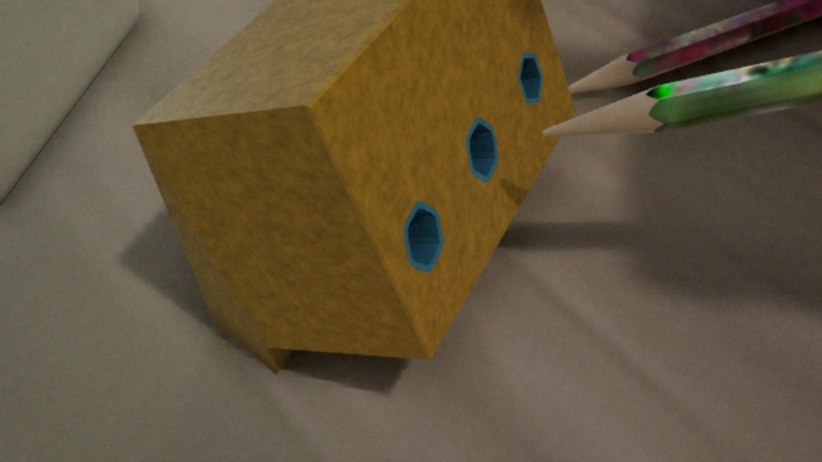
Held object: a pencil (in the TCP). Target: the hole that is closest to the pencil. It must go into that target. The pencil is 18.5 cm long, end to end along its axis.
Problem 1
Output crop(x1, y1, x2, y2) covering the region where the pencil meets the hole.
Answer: crop(370, 0, 770, 400)
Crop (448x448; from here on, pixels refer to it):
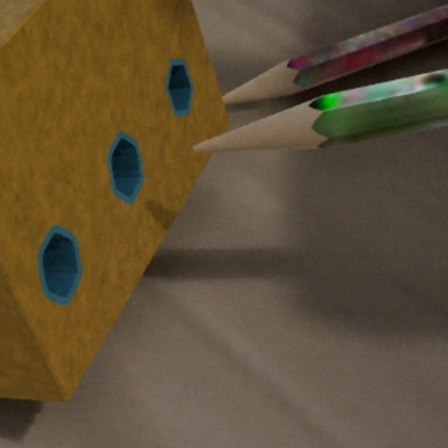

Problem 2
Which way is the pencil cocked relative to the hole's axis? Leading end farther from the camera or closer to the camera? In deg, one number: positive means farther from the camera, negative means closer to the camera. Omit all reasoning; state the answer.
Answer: -11.2

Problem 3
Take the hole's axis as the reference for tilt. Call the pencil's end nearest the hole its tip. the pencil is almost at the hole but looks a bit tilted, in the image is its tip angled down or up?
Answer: its tip is angled down.

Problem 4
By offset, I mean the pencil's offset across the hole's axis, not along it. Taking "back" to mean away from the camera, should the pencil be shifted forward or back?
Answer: back
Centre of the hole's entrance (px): [126, 167]
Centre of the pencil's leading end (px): [194, 149]
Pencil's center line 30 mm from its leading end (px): [401, 106]
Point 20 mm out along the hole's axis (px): [241, 159]
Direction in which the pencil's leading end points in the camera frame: [-0.91, 0.16, 0.39]
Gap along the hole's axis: 14.4 mm
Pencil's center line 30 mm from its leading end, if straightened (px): [396, 132]
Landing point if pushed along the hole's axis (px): [111, 155]
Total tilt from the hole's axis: 13.2°
